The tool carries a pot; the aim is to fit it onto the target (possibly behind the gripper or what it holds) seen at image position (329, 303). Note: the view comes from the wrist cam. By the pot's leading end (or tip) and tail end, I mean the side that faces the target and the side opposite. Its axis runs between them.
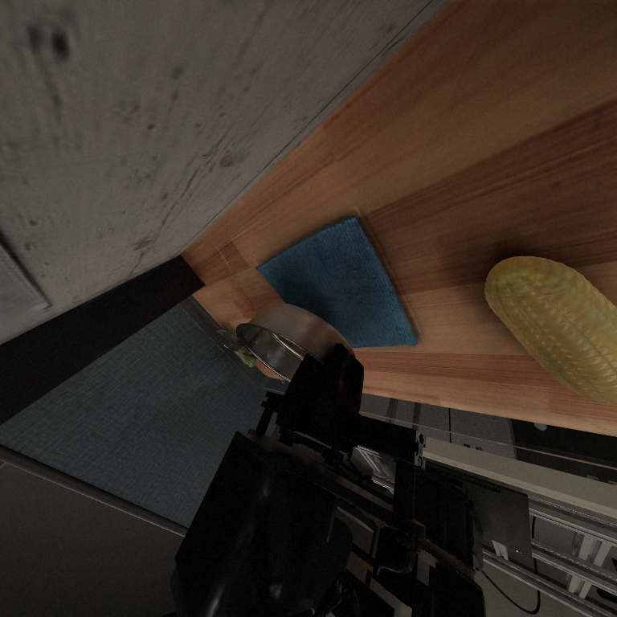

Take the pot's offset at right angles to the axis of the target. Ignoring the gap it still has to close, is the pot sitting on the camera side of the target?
No
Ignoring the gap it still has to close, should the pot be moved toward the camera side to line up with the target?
Yes
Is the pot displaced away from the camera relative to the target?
Yes
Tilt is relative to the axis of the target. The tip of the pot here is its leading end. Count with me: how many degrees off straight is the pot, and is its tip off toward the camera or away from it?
8 degrees, toward the camera.
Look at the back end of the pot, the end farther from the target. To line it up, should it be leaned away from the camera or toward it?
Toward it
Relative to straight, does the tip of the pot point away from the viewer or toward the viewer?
toward
